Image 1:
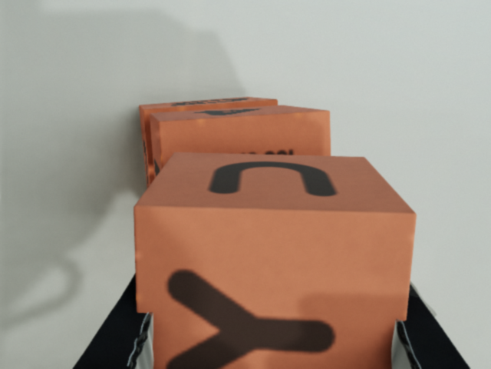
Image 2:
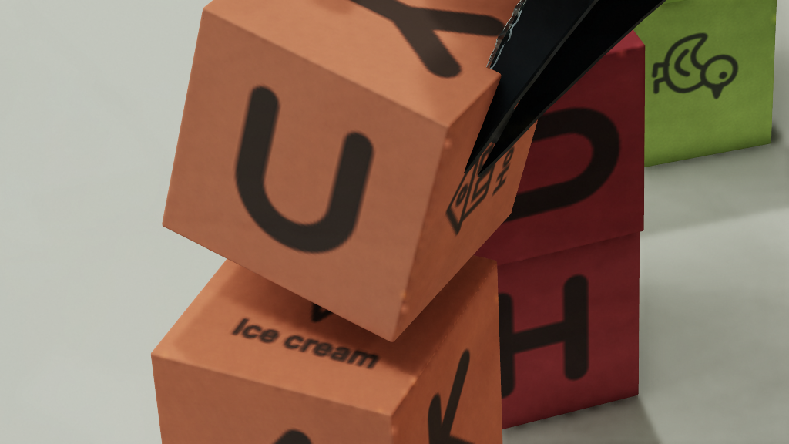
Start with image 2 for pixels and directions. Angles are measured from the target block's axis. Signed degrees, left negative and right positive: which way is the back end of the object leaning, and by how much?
+14°
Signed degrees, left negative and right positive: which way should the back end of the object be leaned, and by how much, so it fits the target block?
-14°
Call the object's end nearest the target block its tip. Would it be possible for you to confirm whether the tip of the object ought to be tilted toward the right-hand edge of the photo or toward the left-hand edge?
It ought to be tilted toward the right-hand edge.
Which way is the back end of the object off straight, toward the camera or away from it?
Toward the camera, by 3°.
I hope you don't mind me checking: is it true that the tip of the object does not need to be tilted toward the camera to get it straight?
No
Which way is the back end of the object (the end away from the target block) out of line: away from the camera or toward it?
Toward it
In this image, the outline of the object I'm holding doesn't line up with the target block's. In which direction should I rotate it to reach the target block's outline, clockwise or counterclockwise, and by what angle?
Counterclockwise, 4°.
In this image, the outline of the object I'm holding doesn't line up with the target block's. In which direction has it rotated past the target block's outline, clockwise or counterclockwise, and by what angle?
Clockwise, 4°.
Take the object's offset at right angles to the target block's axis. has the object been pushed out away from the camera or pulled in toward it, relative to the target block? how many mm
pushed out away from the camera, 8 mm
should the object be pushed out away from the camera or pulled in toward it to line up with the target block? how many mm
pulled in toward the camera, 8 mm
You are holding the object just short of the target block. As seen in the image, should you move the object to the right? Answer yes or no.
No
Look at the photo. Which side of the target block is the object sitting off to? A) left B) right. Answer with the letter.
B
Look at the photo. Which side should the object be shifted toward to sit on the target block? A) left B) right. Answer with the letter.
A
